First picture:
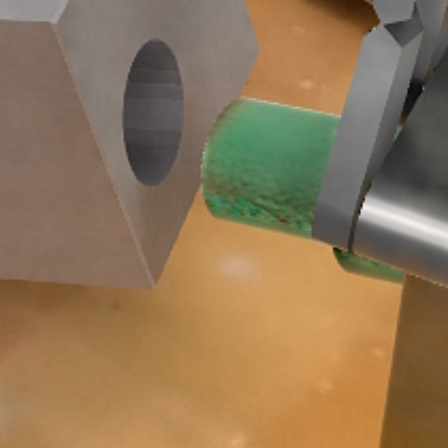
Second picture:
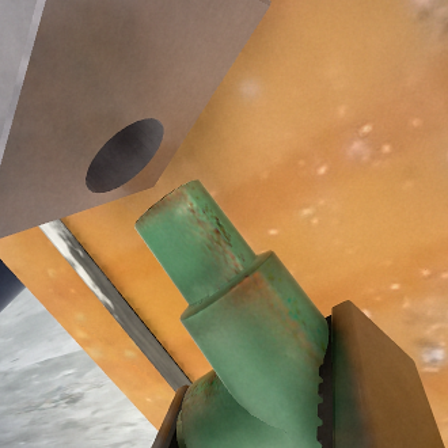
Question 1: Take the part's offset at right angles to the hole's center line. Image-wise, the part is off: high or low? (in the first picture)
Low
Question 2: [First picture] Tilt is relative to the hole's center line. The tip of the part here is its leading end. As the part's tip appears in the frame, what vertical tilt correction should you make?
Tip tilted down
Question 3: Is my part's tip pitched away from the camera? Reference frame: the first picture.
Yes.
